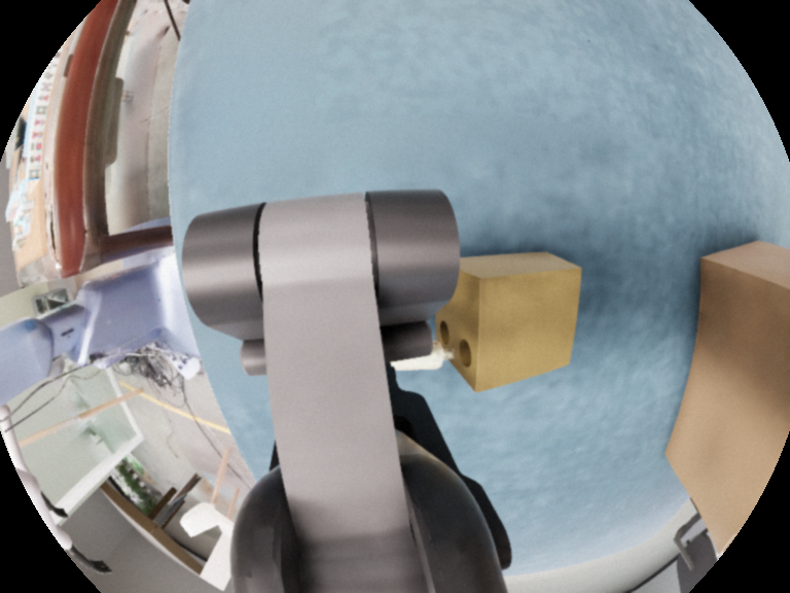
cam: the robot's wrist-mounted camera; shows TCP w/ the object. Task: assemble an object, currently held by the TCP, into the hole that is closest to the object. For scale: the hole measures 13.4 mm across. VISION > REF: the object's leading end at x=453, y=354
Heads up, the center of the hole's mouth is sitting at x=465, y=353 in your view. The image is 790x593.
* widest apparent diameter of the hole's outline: 29 px
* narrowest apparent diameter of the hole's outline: 11 px
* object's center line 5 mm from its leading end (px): x=442, y=354
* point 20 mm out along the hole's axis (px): x=424, y=361
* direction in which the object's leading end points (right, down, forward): [1.00, -0.04, -0.07]
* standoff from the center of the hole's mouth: 7 mm
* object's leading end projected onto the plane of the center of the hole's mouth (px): x=467, y=351
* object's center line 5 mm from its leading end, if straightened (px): x=443, y=356
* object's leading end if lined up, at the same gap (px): x=452, y=356

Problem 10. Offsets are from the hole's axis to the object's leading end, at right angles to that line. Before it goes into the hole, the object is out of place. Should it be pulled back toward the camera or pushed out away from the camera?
Pushed out

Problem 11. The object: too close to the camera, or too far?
Too close

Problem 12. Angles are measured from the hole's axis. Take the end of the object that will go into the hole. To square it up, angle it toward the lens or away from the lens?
Away from the lens

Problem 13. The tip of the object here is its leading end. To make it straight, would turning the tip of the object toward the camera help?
No

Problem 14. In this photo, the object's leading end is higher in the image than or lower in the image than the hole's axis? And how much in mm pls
1 mm higher
